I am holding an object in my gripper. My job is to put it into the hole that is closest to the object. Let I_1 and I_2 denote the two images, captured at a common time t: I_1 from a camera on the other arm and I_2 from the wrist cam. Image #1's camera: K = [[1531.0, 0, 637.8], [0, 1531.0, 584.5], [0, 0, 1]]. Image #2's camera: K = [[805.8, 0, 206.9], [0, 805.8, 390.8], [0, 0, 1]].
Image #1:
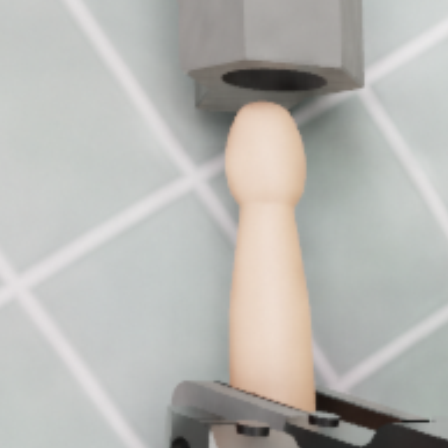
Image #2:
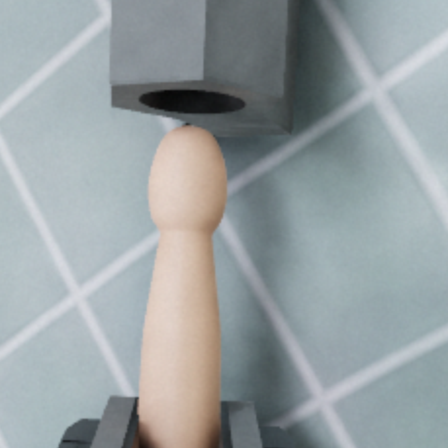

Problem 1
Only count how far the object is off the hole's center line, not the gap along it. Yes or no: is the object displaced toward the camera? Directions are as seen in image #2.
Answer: No
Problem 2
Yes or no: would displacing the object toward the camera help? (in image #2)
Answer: Yes
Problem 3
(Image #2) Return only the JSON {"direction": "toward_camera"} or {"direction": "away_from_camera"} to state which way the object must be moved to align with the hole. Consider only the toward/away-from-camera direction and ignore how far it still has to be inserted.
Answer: {"direction": "toward_camera"}
